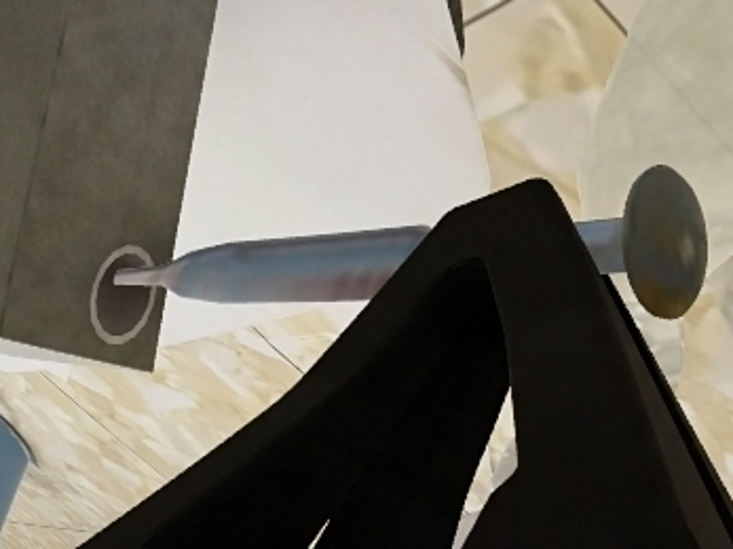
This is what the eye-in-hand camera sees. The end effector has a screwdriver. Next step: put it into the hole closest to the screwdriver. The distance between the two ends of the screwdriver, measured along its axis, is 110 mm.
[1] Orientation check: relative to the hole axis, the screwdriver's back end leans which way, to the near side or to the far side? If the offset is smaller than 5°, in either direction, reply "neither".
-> neither
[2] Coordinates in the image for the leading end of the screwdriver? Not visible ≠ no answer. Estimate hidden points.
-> (116,277)
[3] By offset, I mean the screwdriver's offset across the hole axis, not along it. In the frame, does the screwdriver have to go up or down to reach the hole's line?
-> It has to go down in the frame.
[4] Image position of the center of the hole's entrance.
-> (123,294)
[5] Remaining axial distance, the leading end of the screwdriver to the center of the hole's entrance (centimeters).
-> 0.02 cm
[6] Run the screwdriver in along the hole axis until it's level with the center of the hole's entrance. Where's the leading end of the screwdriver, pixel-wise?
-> (116,277)
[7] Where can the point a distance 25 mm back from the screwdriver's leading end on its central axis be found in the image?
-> (201,275)
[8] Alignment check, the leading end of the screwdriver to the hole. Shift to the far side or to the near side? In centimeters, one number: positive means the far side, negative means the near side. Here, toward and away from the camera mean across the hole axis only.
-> 0.16
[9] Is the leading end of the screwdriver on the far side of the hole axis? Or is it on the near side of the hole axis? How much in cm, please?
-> 0.16 cm to the near side
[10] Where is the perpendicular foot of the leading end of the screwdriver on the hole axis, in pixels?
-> (124,294)
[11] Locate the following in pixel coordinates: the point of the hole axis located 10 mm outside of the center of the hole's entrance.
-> (156,295)
